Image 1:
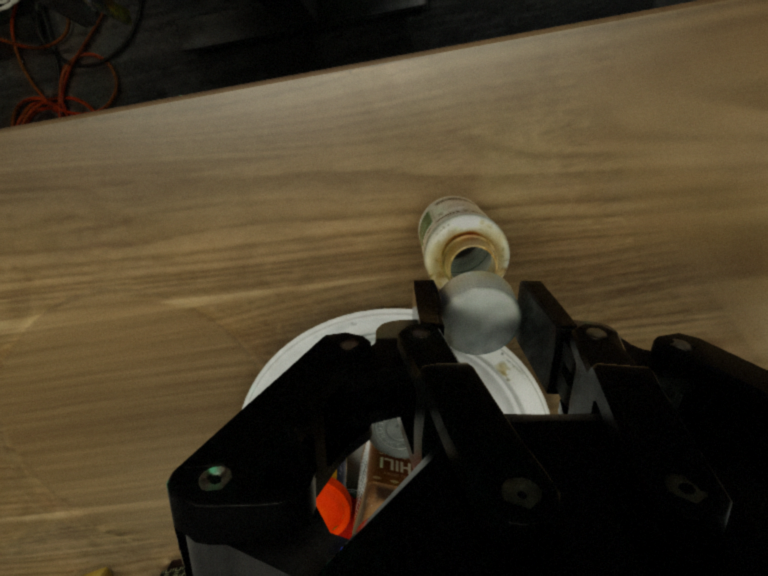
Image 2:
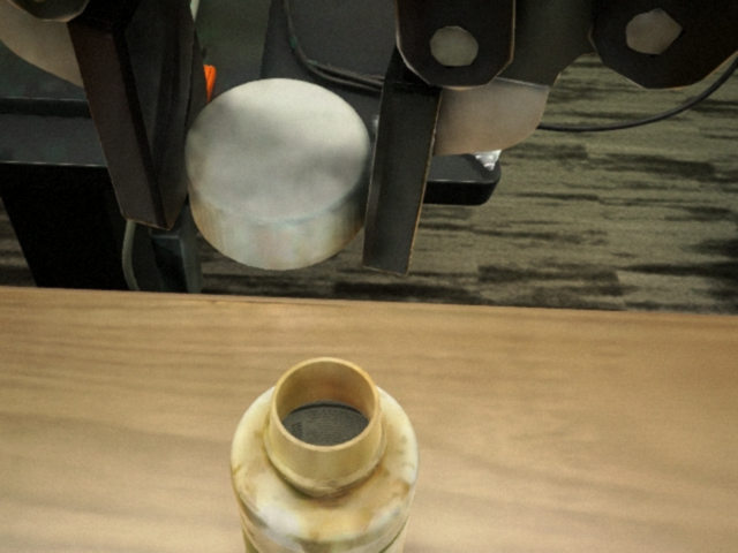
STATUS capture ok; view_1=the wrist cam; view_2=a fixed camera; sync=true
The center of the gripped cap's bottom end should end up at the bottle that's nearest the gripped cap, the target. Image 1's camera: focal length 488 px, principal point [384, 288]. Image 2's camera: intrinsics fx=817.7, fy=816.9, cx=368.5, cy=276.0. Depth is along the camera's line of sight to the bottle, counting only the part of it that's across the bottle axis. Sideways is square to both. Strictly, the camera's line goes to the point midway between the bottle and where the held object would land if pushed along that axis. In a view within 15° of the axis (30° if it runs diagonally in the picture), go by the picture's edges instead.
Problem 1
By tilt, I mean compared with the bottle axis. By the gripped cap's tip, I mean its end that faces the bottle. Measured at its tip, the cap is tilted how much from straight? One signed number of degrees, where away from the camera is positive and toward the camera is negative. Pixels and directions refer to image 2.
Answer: +11.5°
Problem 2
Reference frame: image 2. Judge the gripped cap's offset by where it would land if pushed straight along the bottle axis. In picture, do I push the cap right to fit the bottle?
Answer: Yes
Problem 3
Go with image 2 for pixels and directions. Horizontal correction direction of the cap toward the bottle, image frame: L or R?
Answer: R
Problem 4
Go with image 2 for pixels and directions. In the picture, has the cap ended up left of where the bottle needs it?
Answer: Yes
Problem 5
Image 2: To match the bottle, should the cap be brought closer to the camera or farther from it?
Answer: Closer
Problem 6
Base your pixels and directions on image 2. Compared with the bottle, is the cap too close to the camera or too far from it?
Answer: Too far
